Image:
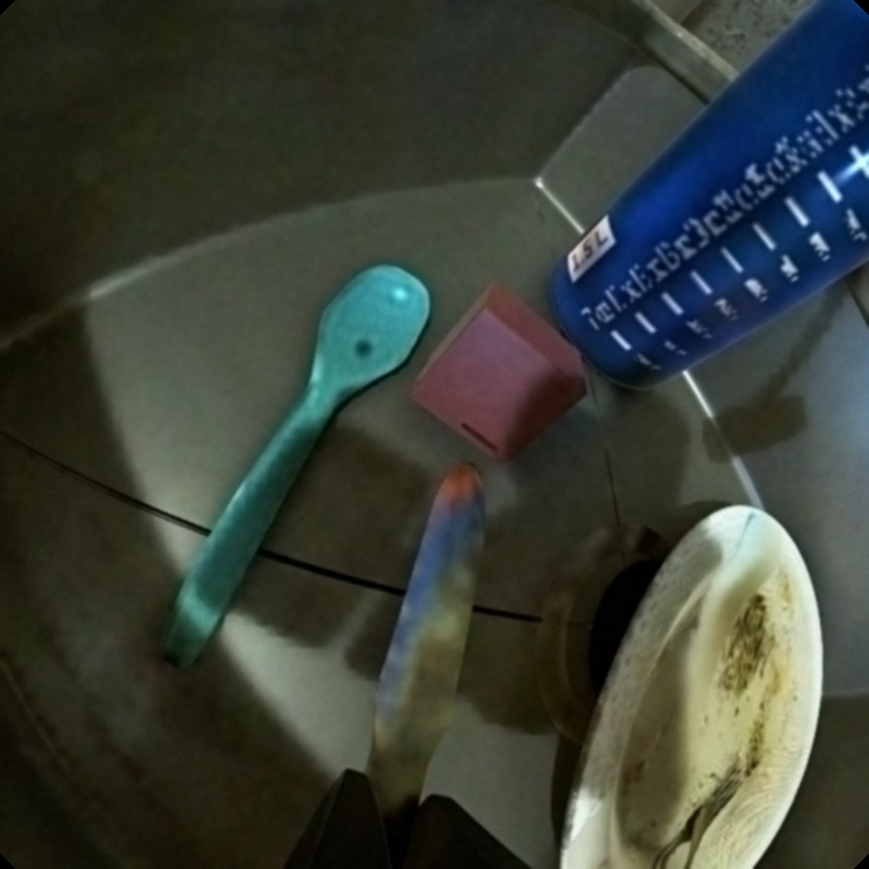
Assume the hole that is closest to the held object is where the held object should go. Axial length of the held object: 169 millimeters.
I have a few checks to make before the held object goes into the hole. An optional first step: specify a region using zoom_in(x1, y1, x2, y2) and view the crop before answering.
zoom_in(320, 390, 560, 630)
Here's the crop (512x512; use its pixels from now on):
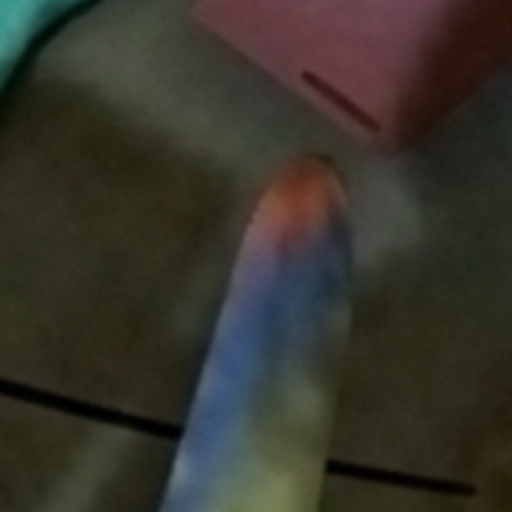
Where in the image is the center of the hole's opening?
(341, 102)
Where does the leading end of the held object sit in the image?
(323, 165)
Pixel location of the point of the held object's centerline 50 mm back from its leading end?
(253, 453)
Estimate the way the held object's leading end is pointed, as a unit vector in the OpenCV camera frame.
[0.21, -0.57, 0.79]
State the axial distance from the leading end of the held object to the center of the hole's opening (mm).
12.7 mm
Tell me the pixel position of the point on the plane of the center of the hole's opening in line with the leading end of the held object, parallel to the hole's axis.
(336, 115)
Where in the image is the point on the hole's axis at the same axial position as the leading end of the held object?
(328, 151)
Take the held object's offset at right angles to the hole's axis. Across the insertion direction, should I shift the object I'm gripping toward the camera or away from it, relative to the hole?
I should shift it toward the camera.
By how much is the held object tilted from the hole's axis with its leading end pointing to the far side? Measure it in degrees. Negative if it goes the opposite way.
0.1
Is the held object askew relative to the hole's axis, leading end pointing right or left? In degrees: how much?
Left, 0.8°
